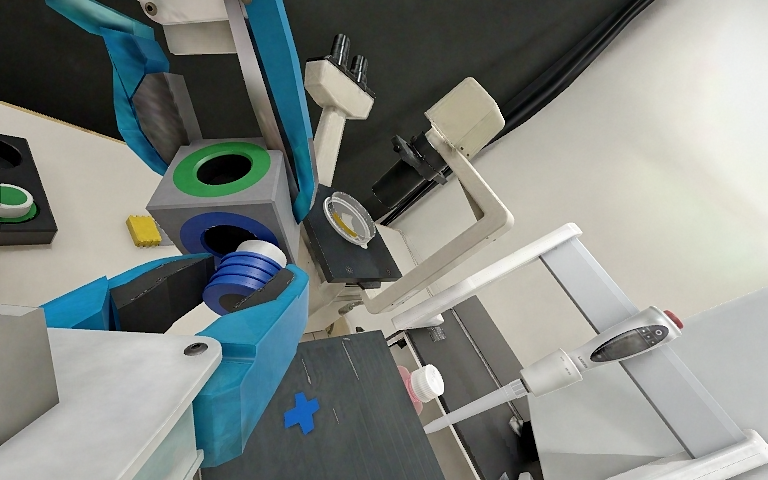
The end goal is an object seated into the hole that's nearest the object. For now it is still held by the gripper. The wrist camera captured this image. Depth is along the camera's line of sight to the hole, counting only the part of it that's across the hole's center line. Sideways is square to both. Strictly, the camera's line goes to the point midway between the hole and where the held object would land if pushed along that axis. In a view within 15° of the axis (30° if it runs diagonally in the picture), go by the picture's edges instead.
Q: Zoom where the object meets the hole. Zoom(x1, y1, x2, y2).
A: zoom(160, 140, 350, 330)
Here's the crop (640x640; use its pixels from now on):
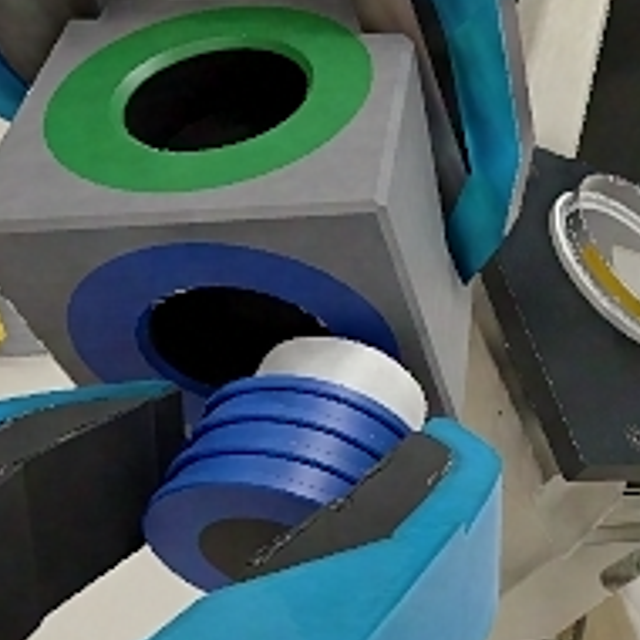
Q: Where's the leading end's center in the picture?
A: [346, 390]
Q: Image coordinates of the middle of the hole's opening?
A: [241, 350]
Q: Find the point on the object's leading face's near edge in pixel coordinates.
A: [360, 339]
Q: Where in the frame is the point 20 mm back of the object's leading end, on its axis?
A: [310, 470]
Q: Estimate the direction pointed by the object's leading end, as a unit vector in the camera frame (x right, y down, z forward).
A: [0.04, -0.70, 0.71]
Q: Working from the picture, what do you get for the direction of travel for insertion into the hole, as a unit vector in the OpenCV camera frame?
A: [-0.12, -0.76, 0.64]
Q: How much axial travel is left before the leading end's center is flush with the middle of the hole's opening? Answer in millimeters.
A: 4 mm
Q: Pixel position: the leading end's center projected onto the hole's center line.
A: [237, 366]
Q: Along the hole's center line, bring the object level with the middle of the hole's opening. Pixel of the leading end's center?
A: [348, 374]
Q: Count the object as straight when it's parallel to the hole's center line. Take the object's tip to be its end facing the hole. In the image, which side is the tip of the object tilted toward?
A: Right
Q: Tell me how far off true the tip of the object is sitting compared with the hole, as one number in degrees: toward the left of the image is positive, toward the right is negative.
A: -11°
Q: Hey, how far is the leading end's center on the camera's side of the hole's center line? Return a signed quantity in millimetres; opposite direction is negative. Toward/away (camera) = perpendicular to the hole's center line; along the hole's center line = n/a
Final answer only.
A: -2
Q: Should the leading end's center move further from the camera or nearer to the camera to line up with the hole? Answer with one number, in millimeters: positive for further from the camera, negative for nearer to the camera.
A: -2
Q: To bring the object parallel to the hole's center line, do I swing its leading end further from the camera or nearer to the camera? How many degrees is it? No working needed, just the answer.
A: 1° nearer
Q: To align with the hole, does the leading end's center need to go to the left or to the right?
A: left
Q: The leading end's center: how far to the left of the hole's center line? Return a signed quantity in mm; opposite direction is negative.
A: -20
